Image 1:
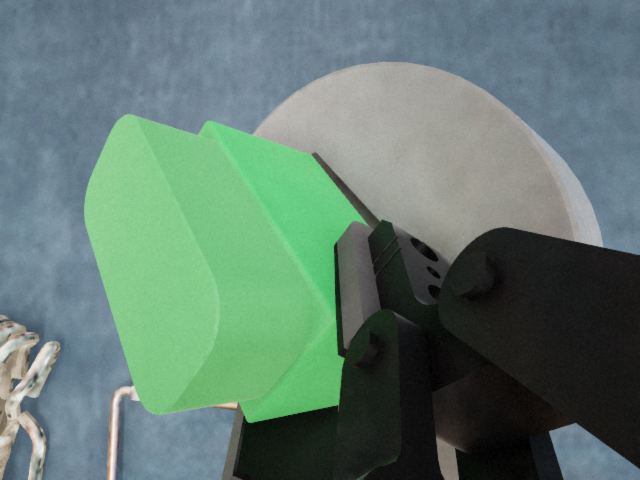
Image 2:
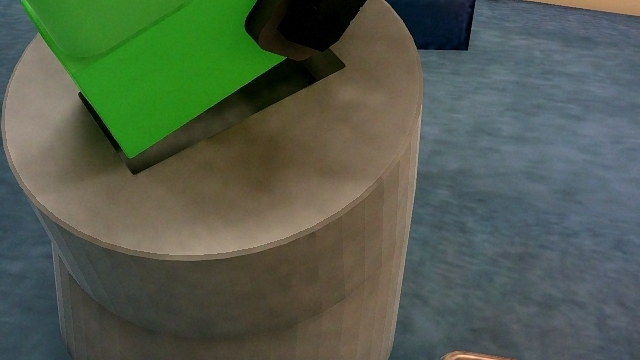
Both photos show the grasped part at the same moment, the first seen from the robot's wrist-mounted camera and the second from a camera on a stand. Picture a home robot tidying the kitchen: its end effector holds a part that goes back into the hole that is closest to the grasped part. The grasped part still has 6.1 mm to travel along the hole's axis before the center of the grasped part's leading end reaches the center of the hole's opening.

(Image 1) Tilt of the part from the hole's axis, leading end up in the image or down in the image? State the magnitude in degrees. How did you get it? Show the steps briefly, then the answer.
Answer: Leading end at (335, 266)
50 mm back along its center line: (165, 246)
If it were straight, that would be at (182, 274)
The difference has a component of 29.9 px up in the image
At about 5.26 px/mm, that's 29.9 / 5.26 = 5.7 mm
Its back end leans asin(5.7 / 50) = 7° that way, so its leading end points down in the image
Answer: 7° down
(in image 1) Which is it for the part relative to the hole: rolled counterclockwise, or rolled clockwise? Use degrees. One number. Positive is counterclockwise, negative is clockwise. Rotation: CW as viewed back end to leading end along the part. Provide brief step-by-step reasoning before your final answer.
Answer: Across its leading end, its midline runs from (303, 305) to (369, 223)
Matched to the hole, that would run from (303, 305) to (370, 224)
So it's rolled about 1° counterclockwise
Answer: +1
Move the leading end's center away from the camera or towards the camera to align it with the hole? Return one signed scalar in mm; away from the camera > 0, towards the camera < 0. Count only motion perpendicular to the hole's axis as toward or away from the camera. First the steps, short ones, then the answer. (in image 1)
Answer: Image 1: leading end at (335, 266), hole at (346, 274)
Image 2: leading end at (201, 62), hole at (212, 79)
Let g be the gap along the axis, d the offset away from image 1's camera, and s the offset downward in image 1
s ≈ -2.3 mm
In image 1 it looks 3.0 mm out along the axis: 0.55 g + 0.84 d + 0.01 s = 3.0
In image 2 it looks 5.2 mm out along the axis: 0.71 g - 0.66 d - 0.25 s = 5.2
Solving: g = 6.1 mm, d = -0.4 mm
Answer: +0.4
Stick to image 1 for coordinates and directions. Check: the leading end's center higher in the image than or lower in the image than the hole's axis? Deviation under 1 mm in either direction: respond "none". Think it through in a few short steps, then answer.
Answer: Leading end at (335, 266), hole at (346, 274)
Gap along the axis ≈ 6.1 mm
Pushed straight in, it lands at (347, 266)
Its miss has a component of 8.1 px up in the image
Scale that way ≈ 3.56 px/mm
Offset = 8.1 / 3.56 = 2.3 mm
Answer: Higher
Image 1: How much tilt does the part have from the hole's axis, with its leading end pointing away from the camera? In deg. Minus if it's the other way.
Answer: -6
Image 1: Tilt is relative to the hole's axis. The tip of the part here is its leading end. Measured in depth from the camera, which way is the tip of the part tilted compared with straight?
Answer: Toward the camera
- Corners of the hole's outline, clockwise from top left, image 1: (314, 150), (477, 325), (382, 413), (253, 237)
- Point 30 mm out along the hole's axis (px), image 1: (275, 279)
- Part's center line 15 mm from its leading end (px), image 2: (184, 26)
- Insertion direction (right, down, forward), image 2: [0.05, 0.60, 0.80]
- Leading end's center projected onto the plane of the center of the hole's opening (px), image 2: (204, 78)
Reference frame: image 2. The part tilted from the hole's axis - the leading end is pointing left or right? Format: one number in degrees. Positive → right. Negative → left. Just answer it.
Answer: +8
